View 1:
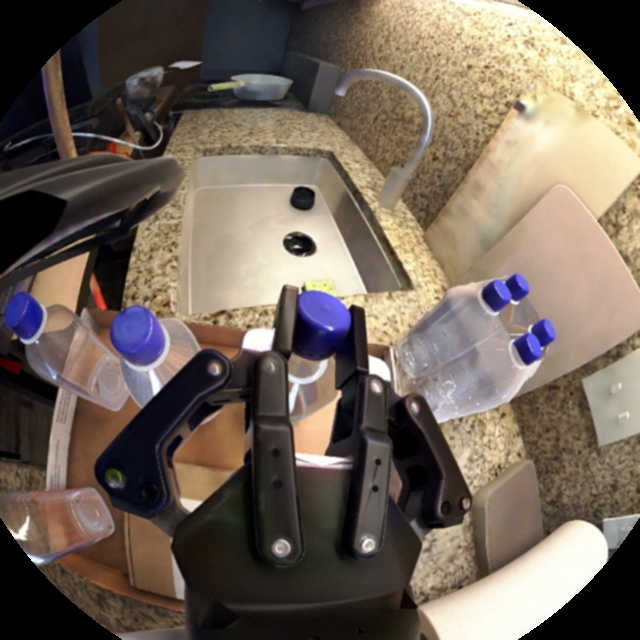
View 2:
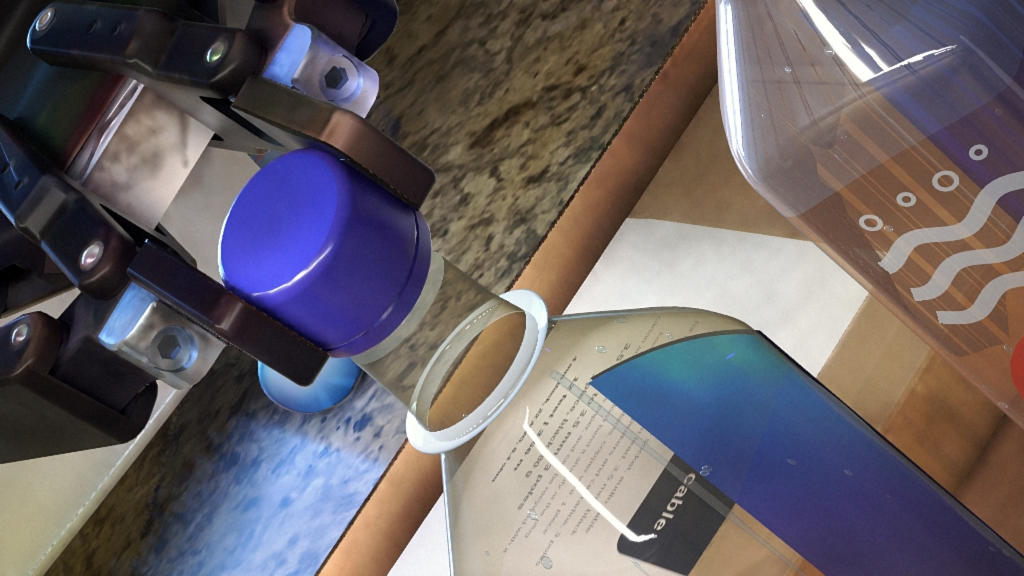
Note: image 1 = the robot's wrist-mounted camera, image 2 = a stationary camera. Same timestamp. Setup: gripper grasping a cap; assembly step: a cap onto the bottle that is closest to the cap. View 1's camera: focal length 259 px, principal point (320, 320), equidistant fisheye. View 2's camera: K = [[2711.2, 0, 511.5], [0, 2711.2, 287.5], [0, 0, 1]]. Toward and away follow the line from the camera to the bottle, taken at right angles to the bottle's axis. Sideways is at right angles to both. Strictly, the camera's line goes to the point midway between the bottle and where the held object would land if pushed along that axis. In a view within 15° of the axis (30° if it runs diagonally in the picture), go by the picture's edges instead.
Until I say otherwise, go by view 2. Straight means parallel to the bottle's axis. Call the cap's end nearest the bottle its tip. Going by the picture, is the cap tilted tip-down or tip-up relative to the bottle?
tip-up
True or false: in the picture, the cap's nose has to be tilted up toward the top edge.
False
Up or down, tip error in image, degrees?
Up 5°
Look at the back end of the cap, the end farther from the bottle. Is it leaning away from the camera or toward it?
Toward it
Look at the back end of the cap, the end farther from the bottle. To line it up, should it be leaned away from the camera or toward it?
Away
